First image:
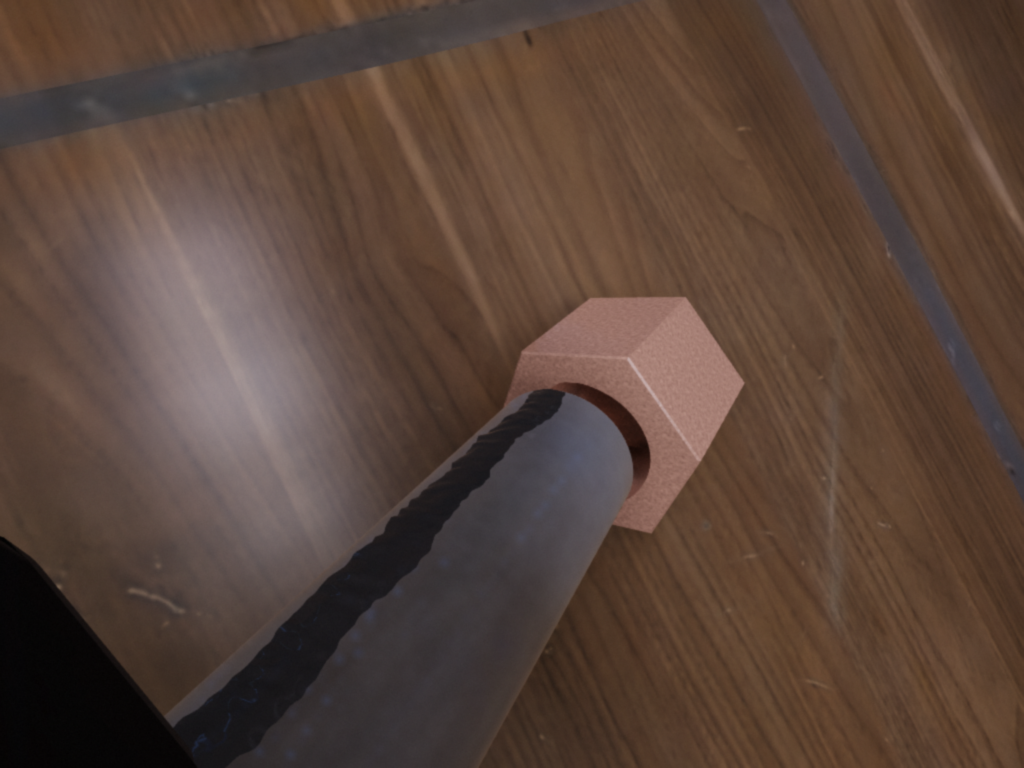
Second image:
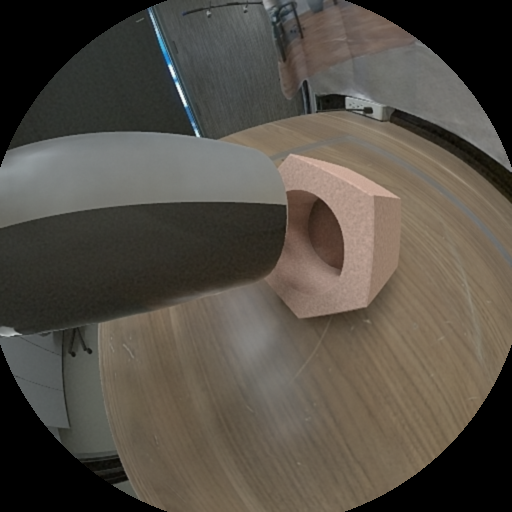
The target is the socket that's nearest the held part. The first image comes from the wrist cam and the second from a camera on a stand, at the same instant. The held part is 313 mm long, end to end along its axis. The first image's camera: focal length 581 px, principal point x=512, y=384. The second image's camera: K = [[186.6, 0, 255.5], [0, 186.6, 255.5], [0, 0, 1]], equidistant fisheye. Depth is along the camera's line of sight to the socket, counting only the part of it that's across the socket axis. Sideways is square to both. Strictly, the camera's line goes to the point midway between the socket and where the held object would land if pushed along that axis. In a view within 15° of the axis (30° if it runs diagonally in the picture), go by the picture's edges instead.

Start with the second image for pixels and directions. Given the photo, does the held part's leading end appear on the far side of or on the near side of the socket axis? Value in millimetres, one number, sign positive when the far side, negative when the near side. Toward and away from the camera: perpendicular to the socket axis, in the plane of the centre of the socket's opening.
-2.8

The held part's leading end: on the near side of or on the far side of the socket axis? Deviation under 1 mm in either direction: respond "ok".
near side

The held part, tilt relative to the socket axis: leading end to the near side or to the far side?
far side

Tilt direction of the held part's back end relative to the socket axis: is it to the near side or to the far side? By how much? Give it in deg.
near side, 4 degrees
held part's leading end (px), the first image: x=561, y=457
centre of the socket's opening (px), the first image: x=586, y=444
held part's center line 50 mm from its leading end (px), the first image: x=477, y=564
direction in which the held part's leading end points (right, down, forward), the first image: [0.46, -0.39, 0.80]
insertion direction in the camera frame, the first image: [0.54, -0.44, 0.72]
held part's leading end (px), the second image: x=239, y=215
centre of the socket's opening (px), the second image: x=297, y=243
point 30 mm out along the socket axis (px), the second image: x=239, y=260
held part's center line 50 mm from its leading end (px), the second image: x=78, y=229
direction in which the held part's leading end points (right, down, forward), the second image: [0.77, -0.14, 0.62]
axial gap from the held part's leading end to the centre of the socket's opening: 27.8 mm
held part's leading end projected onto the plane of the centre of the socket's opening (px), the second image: x=294, y=209
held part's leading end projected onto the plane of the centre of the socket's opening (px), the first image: x=600, y=413
